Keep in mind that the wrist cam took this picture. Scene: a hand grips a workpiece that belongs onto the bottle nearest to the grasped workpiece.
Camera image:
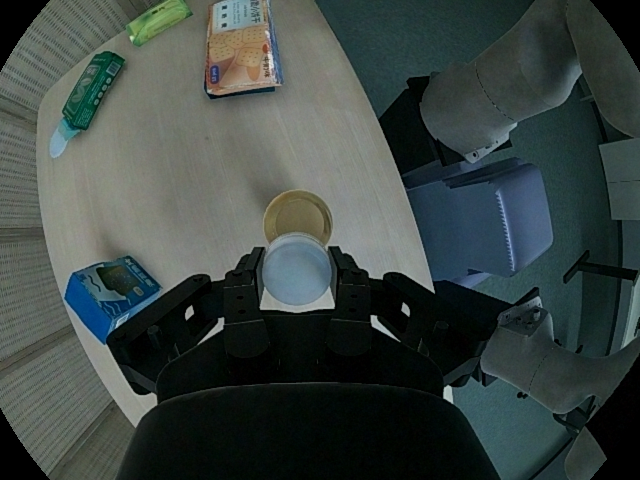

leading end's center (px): (296, 263)
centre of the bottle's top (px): (299, 224)
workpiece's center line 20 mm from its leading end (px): (296, 277)
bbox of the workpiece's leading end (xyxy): [264, 231, 328, 291]
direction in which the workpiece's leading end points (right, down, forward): [-0.10, -0.30, 0.95]
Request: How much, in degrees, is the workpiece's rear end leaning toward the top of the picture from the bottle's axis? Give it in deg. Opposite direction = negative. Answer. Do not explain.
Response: -14
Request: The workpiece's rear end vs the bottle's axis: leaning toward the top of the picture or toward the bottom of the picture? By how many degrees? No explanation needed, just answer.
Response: down, 14°
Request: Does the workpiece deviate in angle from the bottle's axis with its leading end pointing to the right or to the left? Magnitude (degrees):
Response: right, 1°
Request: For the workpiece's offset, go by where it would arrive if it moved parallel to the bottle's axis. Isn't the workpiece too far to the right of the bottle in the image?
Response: No
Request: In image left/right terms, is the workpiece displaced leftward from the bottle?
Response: Yes
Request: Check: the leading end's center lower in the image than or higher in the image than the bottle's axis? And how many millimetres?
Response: lower, 24.2 mm
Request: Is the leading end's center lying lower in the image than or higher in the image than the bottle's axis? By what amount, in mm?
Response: lower, 24.2 mm
